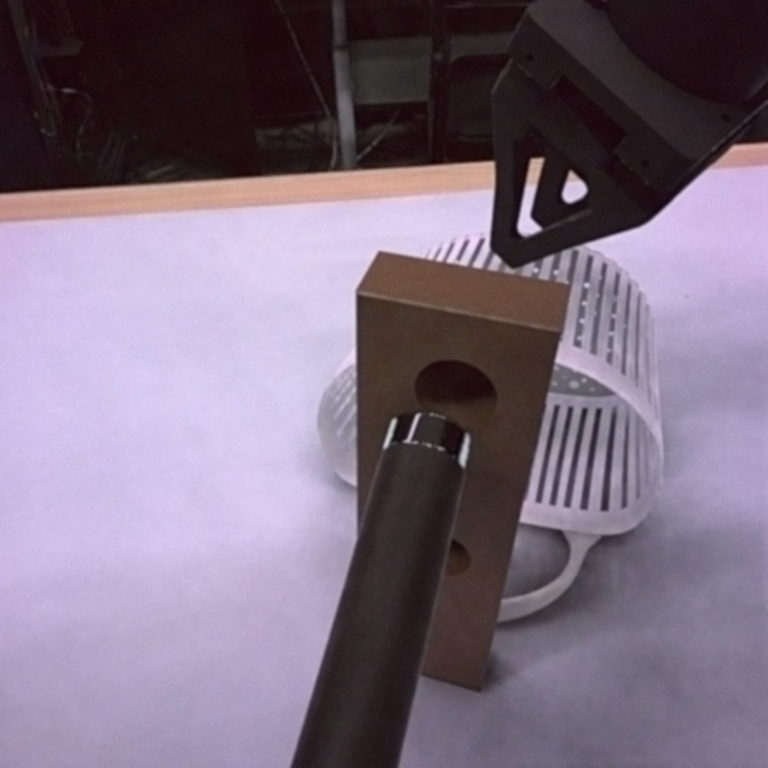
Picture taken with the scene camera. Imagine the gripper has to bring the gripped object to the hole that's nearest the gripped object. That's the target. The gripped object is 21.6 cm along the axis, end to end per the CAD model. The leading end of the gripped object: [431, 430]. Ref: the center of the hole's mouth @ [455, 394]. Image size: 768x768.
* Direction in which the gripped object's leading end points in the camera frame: [0.26, -0.82, 0.52]
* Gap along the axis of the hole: 13.7 mm
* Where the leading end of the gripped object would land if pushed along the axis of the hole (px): [445, 391]
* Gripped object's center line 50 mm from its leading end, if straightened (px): [364, 620]

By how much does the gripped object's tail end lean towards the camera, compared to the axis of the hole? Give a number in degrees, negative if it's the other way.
-16

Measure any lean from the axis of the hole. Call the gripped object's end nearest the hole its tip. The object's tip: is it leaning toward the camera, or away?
toward
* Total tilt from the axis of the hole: 16°
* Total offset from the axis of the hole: 2.4 mm
